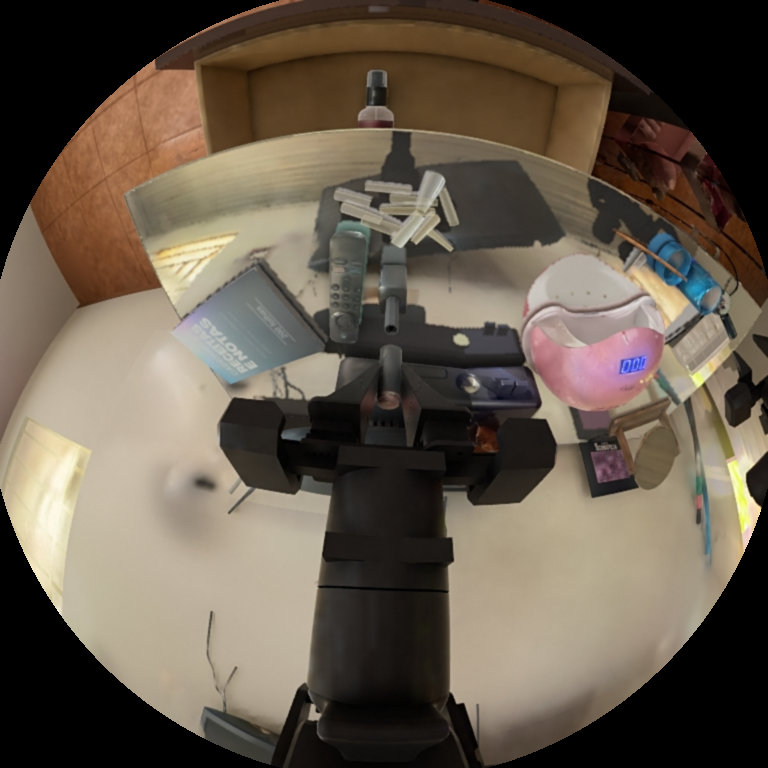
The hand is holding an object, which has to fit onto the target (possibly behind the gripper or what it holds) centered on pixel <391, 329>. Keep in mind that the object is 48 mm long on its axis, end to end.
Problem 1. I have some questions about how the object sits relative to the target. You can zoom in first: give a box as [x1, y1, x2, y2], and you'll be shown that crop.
[330, 270, 450, 390]
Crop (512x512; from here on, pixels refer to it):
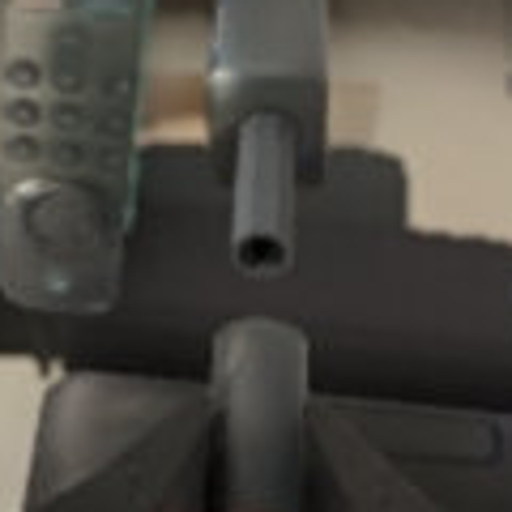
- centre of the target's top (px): (262, 254)
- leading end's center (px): (260, 345)
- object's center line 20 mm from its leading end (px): (255, 437)
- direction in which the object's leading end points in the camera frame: [0.06, -0.87, 0.49]
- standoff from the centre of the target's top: 23.1 mm
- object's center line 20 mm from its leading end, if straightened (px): (257, 429)
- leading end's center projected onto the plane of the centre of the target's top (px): (264, 260)

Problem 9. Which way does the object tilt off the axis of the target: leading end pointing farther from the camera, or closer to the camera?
closer
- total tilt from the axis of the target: 7 degrees
